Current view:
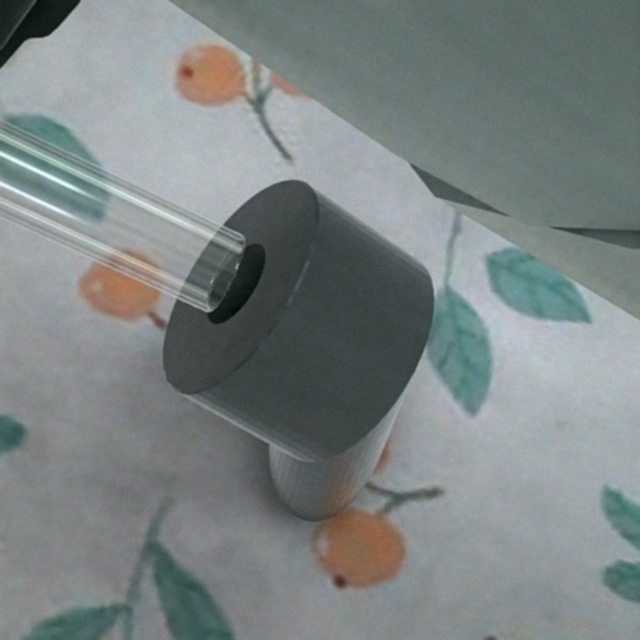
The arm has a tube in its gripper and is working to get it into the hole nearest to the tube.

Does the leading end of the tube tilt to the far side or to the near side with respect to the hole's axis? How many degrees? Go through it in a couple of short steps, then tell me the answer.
If it were straight, the tube would be seen about 67° from end-on
It's seen about 78° from end-on
Its back end leans 78 - 67 = 11° to the far side, so its leading end points to the near side
Answer: Near side, 11°

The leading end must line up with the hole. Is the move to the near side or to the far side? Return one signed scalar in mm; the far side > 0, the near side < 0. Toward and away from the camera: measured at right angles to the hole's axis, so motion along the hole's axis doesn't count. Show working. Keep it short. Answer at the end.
Leading end at (225, 274), hole at (235, 283)
Gap along the axis ≈ 4.3 mm
Pushed straight in, it lands at (240, 283)
Its miss has a component of 3.6 px to the near side
Scale that way ≈ 1.74 px/mm
Offset = 3.6 / 1.74 = 2.1 mm
Answer: +2.1

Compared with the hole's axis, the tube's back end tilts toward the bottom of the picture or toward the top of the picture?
Down

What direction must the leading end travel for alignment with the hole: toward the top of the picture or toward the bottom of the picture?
Down
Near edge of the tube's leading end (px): (233, 280)
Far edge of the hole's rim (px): (220, 273)
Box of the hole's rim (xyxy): [207, 243, 265, 324]
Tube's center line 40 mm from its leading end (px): (67, 200)
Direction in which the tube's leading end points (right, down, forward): [0.87, 0.40, 0.29]
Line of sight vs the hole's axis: 66°
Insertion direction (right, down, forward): [0.75, 0.47, 0.47]
